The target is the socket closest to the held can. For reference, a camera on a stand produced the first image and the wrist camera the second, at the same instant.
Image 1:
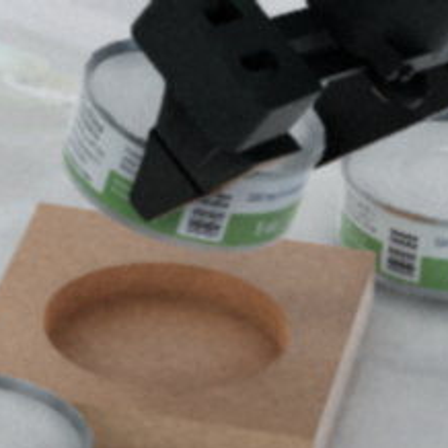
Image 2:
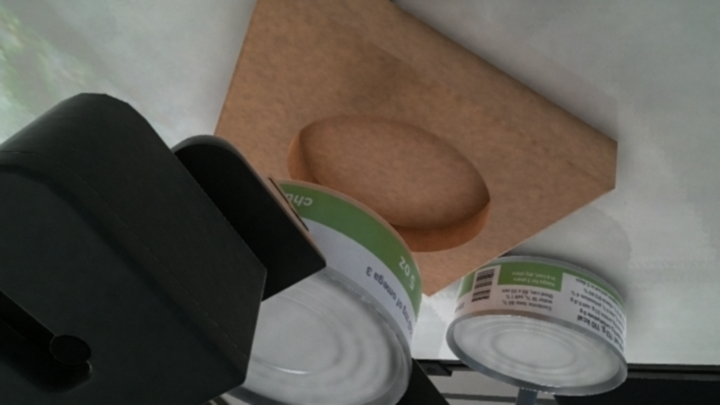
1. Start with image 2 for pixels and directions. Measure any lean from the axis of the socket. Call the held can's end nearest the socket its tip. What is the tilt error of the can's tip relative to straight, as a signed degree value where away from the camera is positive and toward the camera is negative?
+14°
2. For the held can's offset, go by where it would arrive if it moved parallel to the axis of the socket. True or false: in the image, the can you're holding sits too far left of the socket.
True
